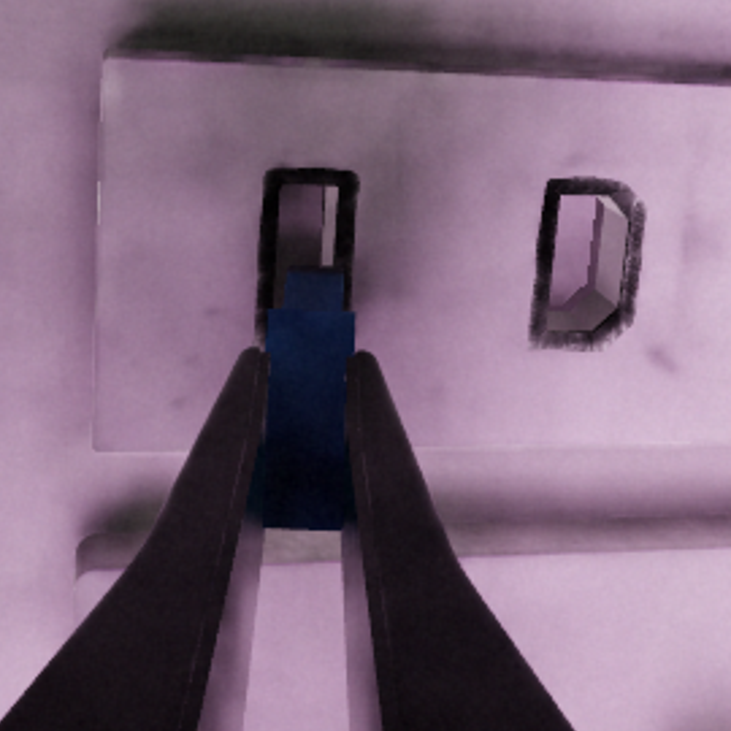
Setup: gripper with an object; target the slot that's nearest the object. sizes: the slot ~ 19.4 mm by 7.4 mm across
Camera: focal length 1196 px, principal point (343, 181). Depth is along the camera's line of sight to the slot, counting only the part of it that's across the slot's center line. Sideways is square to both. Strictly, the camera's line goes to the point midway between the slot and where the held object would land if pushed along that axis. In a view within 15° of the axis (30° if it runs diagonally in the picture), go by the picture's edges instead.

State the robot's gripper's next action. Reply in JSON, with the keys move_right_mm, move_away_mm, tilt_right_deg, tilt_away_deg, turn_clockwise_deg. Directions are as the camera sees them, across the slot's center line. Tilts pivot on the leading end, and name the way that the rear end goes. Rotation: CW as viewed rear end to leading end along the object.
{"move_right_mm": 2.9, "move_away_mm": -5.0, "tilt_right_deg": 16, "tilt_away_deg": -8, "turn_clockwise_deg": 3}
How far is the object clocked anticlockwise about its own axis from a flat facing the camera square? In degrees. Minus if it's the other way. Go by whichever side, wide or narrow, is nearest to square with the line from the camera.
+2
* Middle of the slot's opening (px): (305, 261)
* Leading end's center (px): (314, 333)
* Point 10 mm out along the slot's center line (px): (318, 286)
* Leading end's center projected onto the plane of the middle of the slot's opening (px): (301, 306)
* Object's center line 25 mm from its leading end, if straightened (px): (355, 422)
